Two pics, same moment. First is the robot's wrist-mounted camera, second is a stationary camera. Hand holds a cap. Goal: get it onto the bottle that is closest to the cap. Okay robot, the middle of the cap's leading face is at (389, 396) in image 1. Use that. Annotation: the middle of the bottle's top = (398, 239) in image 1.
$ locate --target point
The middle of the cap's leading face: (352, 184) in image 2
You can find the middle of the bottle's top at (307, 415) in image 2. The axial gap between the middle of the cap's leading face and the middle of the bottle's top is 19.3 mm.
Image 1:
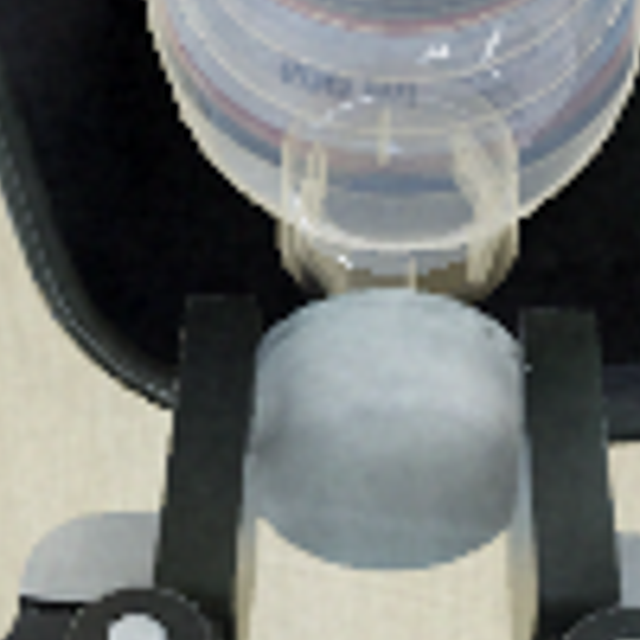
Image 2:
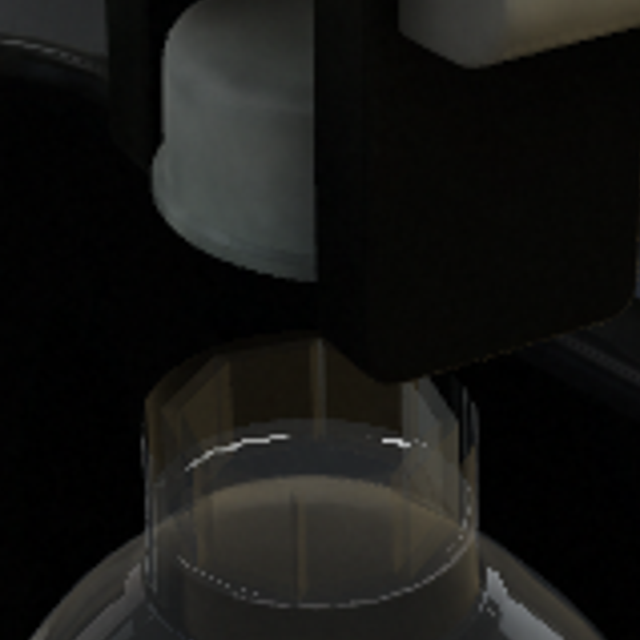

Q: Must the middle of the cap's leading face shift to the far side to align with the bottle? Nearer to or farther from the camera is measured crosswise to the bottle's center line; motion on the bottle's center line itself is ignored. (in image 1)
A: No

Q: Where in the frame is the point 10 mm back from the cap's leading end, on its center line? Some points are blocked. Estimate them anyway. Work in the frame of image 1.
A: (388, 472)

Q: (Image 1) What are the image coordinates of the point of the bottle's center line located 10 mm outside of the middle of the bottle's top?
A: (398, 303)

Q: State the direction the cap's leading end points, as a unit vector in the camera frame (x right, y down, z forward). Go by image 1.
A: [-0.02, -0.75, 0.66]

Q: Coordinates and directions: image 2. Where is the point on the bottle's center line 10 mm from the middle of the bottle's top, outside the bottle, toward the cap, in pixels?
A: (304, 302)

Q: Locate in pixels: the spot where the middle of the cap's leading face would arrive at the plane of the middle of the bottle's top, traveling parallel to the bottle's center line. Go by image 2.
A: (357, 405)

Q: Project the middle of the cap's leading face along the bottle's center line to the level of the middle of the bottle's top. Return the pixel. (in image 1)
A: (390, 267)
